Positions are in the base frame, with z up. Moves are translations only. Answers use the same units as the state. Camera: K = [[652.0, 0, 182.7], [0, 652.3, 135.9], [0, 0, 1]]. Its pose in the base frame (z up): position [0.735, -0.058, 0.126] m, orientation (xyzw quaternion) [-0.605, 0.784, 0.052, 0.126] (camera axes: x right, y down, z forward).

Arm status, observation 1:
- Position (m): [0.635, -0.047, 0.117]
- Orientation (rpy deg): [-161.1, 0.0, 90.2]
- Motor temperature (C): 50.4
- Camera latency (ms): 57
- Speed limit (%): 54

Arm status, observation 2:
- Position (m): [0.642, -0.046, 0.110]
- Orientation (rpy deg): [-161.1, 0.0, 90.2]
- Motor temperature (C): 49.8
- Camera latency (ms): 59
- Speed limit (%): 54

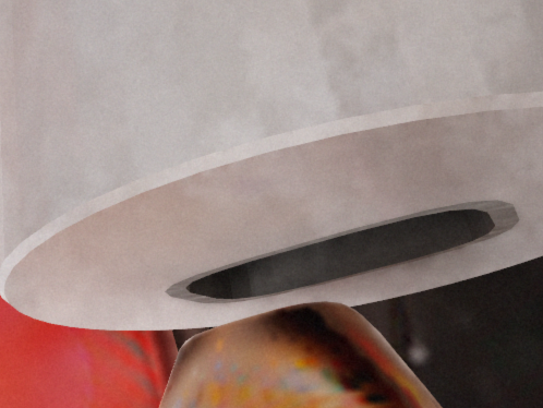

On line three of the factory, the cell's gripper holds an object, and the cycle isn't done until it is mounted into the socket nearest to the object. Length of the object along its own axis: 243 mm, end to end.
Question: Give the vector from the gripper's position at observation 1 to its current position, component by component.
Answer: [0.007, 0.001, -0.007]

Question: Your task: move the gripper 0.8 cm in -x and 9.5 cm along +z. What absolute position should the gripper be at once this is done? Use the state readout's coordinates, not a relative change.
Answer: [0.634, -0.046, 0.205]

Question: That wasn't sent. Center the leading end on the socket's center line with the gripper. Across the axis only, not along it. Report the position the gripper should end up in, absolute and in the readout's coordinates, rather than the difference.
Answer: [0.641, -0.052, 0.108]
